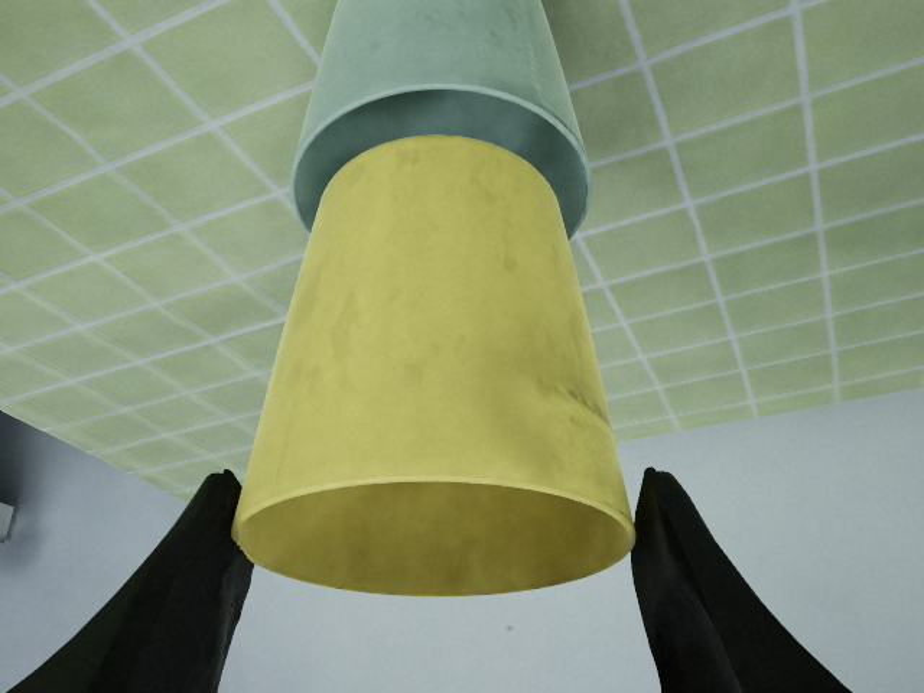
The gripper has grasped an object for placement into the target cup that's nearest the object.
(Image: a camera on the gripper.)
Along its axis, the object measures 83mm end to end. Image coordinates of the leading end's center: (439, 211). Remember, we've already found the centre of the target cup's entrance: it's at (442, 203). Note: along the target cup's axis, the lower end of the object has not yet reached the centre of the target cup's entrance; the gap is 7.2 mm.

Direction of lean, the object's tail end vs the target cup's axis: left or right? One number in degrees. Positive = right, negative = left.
-1
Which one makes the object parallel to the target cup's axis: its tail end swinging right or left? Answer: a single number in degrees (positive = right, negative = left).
1
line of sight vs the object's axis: 50°
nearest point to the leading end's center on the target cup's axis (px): (442, 225)
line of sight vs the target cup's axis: 49°
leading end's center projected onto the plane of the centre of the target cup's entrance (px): (439, 189)
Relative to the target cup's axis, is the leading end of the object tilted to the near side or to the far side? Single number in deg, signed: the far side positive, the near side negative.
0
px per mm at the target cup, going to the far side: 2.6
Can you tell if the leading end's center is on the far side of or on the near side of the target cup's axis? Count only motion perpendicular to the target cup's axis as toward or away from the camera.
near side
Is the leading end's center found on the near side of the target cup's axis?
yes
